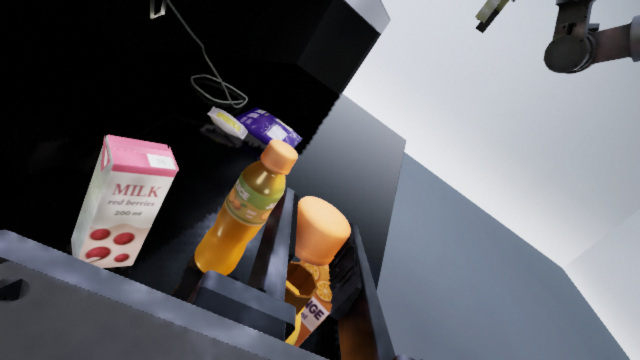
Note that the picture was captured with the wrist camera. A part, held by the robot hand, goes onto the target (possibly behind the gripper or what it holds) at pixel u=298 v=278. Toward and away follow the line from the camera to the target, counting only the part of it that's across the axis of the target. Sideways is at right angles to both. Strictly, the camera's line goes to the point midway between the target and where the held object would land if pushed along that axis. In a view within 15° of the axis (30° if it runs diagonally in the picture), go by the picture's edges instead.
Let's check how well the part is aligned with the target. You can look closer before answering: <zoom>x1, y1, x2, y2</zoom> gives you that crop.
<zoom>200, 190, 340, 330</zoom>
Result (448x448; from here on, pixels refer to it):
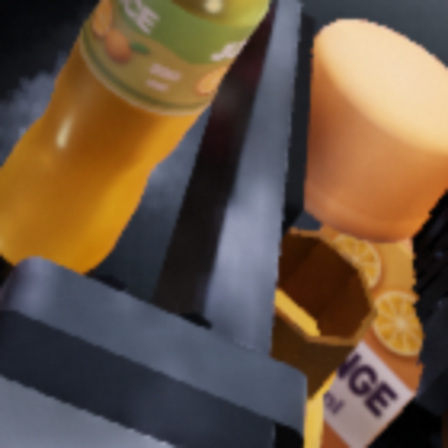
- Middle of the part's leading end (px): x=341, y=167
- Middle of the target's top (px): x=315, y=282
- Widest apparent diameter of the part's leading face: 195 px
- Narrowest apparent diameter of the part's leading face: 103 px
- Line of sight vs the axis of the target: 50.8°
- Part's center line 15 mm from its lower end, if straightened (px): x=392, y=102
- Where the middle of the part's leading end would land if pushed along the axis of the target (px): x=262, y=268
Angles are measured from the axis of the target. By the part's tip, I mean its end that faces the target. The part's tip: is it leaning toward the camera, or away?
toward
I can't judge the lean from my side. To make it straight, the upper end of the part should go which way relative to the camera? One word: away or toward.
toward
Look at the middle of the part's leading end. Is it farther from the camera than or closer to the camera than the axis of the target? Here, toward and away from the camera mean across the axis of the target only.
Closer
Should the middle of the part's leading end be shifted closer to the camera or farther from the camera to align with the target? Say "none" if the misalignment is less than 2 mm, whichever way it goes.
Farther
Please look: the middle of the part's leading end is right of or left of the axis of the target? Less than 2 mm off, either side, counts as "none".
Left
